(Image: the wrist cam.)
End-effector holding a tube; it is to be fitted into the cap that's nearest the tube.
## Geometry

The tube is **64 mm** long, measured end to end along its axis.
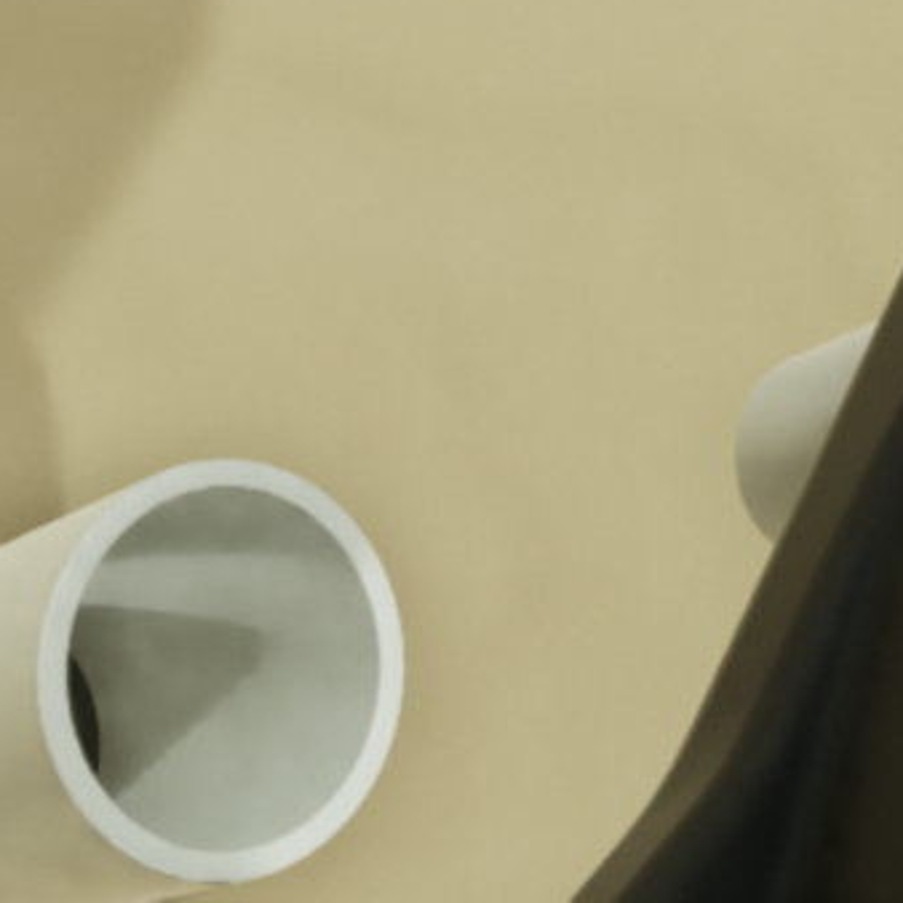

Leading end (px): (795, 456)
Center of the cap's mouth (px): (231, 664)
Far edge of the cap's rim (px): (374, 617)
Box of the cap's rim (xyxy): [68, 487, 379, 850]
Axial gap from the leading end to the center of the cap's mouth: 22.2 mm
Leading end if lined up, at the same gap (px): (642, 532)
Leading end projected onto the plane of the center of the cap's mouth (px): (394, 587)
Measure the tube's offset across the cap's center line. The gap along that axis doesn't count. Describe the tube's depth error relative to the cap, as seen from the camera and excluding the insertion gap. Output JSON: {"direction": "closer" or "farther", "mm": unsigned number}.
{"direction": "farther", "mm": 7.6}
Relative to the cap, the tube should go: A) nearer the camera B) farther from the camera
A
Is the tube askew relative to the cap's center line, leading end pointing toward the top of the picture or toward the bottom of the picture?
Up
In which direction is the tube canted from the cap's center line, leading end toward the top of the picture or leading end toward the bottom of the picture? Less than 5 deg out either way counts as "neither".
Up
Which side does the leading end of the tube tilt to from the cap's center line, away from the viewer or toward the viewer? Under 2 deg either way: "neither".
neither
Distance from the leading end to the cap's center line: 7.7 mm
